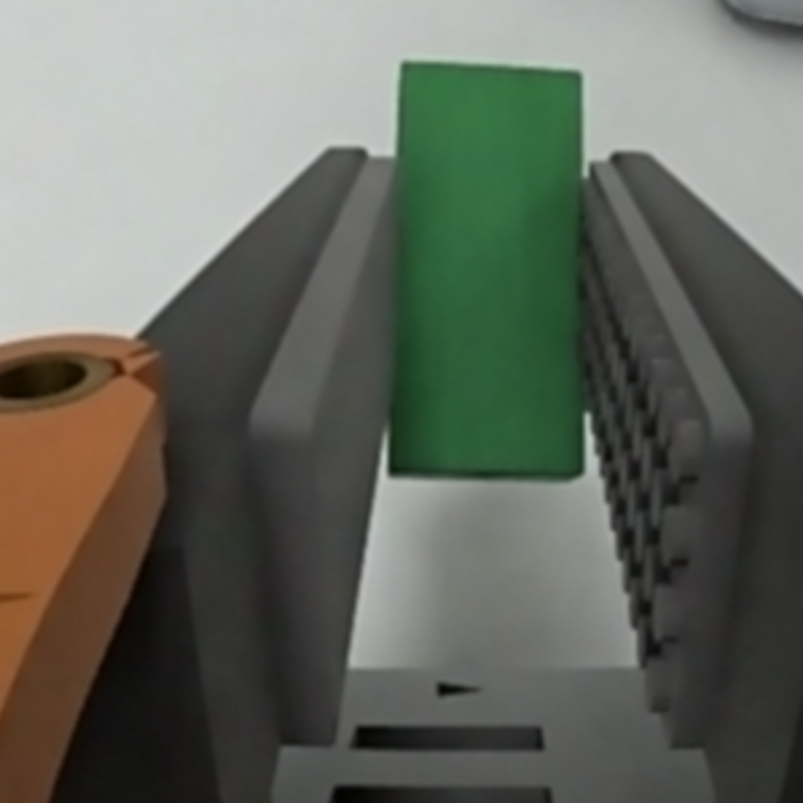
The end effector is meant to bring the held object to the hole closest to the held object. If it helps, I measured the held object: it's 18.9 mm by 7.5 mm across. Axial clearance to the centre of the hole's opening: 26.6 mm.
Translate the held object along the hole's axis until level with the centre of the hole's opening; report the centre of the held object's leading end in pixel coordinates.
(484, 738)
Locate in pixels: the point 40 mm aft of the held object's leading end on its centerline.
(488, 98)
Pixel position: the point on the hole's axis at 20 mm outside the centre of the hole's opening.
(445, 544)
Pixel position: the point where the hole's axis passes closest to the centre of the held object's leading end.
(445, 477)
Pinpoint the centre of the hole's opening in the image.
(447, 738)
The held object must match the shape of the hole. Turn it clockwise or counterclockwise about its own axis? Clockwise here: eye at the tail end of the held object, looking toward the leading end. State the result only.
clockwise
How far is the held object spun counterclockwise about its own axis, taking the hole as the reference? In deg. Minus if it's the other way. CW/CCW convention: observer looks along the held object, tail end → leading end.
6.2
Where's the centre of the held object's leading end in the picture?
(483, 477)
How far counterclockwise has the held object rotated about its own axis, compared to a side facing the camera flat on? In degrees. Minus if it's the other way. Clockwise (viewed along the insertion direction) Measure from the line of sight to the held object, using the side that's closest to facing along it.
6.0
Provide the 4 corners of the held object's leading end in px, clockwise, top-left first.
(387, 471), (586, 476), (572, 483), (385, 479)
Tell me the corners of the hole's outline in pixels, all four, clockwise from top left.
(356, 724), (541, 725), (545, 751), (346, 750)
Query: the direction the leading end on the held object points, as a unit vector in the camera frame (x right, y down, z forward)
[-0.01, 1.00, -0.10]
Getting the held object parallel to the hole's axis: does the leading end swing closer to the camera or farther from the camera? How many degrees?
farther, 11.1°
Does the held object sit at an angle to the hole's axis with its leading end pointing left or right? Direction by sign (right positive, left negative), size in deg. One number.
-1.0
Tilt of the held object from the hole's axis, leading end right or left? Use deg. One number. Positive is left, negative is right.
1.0
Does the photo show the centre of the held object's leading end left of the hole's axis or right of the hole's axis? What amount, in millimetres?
right, 4 mm
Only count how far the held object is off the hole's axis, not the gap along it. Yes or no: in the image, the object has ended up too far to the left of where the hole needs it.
No
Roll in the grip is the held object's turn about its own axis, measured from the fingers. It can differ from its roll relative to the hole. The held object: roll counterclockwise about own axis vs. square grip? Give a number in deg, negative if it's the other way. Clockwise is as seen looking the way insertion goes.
5.2
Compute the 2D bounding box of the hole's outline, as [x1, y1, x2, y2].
[346, 724, 545, 751]
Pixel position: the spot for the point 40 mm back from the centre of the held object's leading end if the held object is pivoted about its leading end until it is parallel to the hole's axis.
(482, 73)
